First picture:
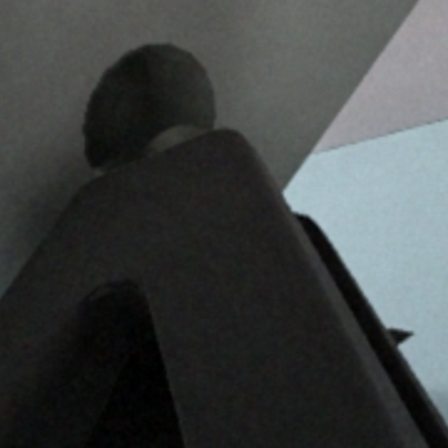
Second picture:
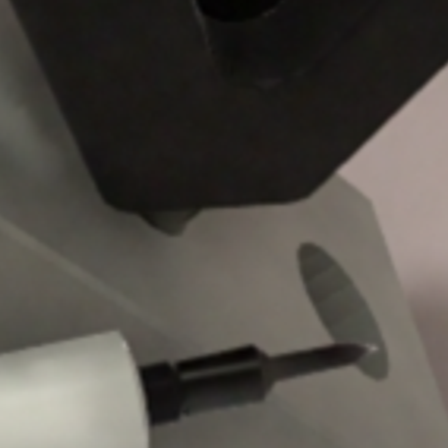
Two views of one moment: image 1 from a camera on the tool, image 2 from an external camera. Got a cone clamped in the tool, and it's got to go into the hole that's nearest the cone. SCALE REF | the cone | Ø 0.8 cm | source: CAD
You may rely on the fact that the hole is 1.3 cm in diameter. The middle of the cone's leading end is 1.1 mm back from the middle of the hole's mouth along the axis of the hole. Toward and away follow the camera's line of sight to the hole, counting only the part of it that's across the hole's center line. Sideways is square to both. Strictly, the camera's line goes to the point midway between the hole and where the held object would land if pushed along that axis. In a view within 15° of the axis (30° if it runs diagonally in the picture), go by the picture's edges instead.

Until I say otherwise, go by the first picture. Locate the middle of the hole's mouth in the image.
(151, 121)
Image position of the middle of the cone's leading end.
(176, 169)
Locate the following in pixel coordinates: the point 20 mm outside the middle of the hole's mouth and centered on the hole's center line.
(317, 187)
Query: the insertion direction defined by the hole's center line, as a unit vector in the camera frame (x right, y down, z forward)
[-0.54, -0.13, 0.83]
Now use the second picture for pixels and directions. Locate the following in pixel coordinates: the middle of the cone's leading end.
(144, 184)
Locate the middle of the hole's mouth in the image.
(133, 158)
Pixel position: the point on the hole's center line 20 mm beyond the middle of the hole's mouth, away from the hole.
(363, 10)
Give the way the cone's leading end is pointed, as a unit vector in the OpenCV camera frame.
[-0.69, 0.54, 0.47]
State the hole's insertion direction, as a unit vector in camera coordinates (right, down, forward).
[-0.81, 0.48, 0.34]
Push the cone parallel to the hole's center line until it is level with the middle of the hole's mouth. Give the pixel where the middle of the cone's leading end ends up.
(132, 192)
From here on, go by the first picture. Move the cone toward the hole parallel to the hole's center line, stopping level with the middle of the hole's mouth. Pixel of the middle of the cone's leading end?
(168, 166)
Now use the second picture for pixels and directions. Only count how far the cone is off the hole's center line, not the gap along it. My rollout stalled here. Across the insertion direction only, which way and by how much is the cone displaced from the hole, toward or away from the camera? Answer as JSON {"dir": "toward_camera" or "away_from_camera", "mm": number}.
{"dir": "toward_camera", "mm": 4}
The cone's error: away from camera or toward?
Toward the camera.
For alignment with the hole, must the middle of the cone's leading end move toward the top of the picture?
yes
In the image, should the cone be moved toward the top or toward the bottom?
Top
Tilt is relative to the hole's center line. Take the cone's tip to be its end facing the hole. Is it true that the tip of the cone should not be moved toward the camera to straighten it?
No
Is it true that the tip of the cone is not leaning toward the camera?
Yes
